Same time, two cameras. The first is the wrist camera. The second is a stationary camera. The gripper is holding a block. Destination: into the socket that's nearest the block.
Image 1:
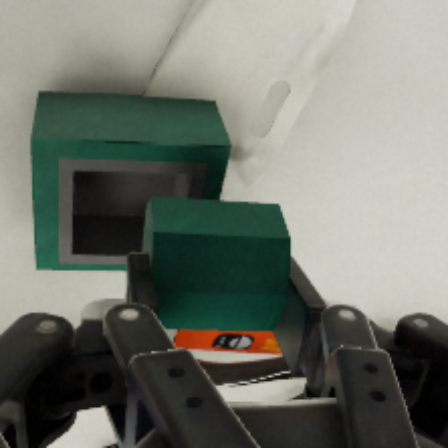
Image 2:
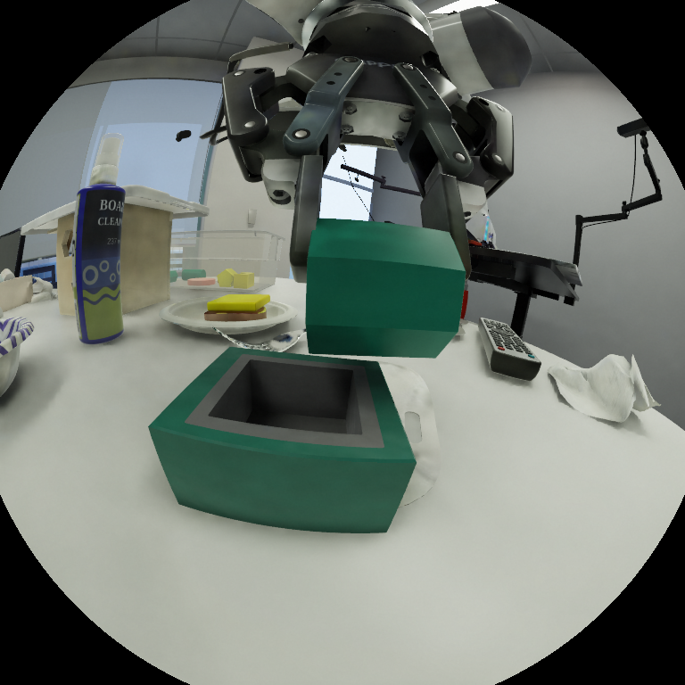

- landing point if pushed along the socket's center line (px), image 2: x=365, y=384
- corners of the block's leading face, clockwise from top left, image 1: x=147, y=199, x=265, y=206, x=253, y=248, x=142, y=243
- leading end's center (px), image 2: x=371, y=348
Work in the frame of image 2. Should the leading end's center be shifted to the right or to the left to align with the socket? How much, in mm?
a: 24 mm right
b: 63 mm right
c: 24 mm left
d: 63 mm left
c
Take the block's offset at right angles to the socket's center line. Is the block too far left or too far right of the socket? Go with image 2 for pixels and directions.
right
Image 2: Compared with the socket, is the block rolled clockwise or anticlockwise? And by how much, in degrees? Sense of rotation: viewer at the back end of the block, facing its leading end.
anticlockwise, 1°
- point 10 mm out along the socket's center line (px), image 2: x=294, y=360
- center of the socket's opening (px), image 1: x=128, y=216
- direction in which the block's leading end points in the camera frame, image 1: [-0.02, -0.64, 0.77]
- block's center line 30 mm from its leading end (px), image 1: x=213, y=289
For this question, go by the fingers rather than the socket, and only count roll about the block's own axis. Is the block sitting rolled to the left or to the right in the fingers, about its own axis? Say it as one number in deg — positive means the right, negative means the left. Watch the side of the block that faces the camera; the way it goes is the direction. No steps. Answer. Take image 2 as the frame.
-1
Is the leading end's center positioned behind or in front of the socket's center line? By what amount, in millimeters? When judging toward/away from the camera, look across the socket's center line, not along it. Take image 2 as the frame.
behind, 9 mm
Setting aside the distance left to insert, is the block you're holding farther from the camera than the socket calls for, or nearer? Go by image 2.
Farther
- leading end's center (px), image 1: x=203, y=225
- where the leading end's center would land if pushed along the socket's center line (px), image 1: x=197, y=200
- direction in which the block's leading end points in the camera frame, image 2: [-0.06, 0.96, 0.29]
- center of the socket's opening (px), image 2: x=292, y=389
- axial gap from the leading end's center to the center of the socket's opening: 14 mm
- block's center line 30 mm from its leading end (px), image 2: x=378, y=255
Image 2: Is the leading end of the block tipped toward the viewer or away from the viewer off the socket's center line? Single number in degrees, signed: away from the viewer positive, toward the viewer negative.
-1
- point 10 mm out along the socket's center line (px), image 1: x=130, y=235
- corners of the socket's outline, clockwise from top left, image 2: x=250, y=359, x=353, y=370, x=362, y=434, x=207, y=415
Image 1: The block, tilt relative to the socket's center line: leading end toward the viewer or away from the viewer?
away
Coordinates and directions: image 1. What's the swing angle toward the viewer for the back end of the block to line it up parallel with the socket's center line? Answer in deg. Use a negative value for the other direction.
-2
